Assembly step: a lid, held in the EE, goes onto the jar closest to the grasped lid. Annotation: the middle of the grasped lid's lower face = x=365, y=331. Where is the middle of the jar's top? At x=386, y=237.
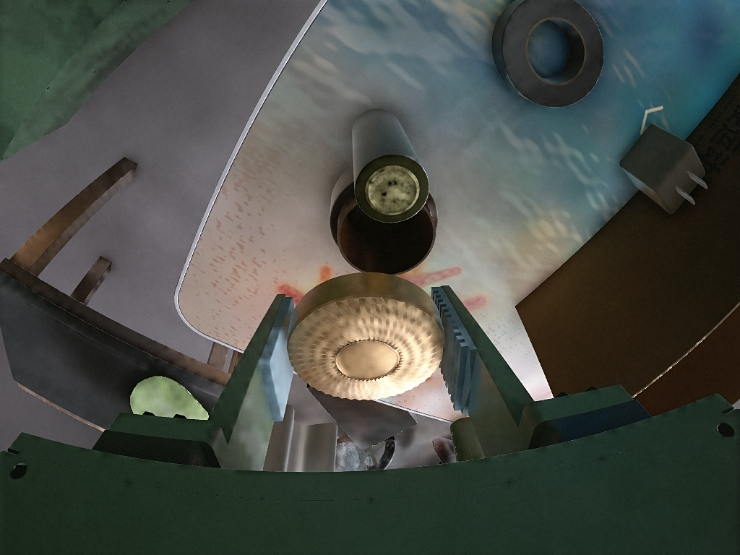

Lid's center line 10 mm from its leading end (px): x=366, y=352
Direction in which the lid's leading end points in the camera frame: [-0.05, -0.61, 0.79]
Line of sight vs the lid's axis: 46°
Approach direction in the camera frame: [-0.05, -0.61, 0.79]
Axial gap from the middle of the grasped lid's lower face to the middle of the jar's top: 53.2 mm
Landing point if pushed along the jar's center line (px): x=360, y=250
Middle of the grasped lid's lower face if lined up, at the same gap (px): x=400, y=317
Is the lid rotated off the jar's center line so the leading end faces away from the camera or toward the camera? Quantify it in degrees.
0°
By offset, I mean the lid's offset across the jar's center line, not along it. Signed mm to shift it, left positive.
-13.0 mm
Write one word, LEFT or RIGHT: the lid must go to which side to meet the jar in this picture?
RIGHT
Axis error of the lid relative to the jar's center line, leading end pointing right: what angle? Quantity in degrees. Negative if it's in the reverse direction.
0
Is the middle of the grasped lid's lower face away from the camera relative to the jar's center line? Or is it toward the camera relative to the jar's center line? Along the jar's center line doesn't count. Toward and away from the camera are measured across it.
Away
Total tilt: 0°
